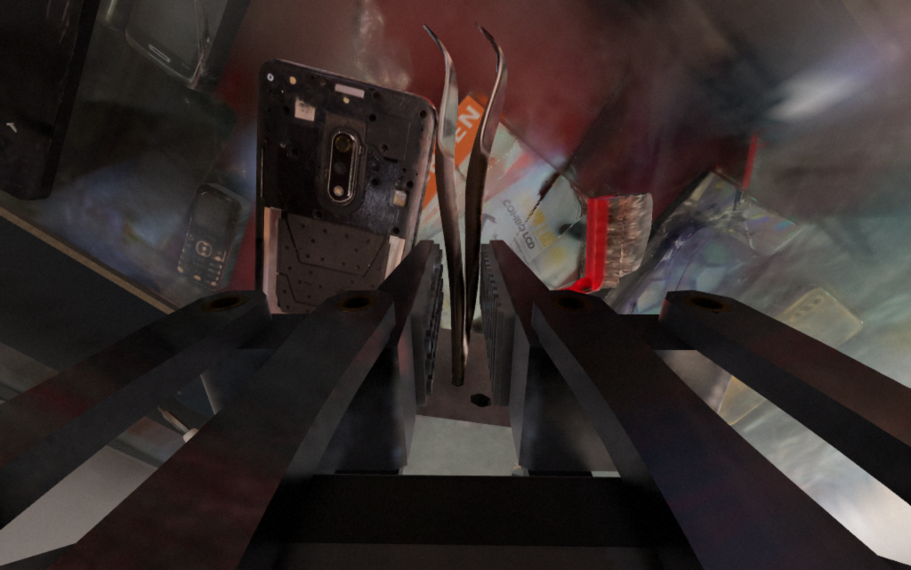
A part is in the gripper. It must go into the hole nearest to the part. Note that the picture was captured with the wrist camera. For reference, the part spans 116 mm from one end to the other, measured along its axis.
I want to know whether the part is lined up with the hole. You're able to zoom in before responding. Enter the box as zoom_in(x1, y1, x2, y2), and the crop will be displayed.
zoom_in(390, 280, 520, 410)
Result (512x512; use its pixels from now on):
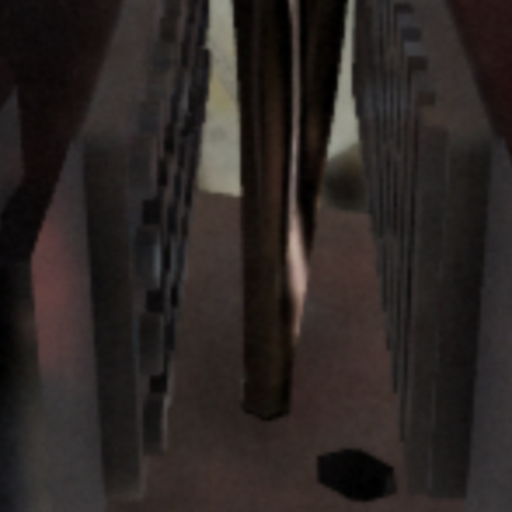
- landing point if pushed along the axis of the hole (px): [263, 417]
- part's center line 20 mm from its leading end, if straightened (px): [298, 229]
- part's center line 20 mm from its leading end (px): [273, 226]
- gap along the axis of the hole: 1.5 mm
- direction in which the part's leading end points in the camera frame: [-0.03, 0.94, 0.33]
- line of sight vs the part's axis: 53°
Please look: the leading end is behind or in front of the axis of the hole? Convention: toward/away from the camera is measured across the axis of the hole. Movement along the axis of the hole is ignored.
behind
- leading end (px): [266, 405]
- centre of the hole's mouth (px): [356, 474]
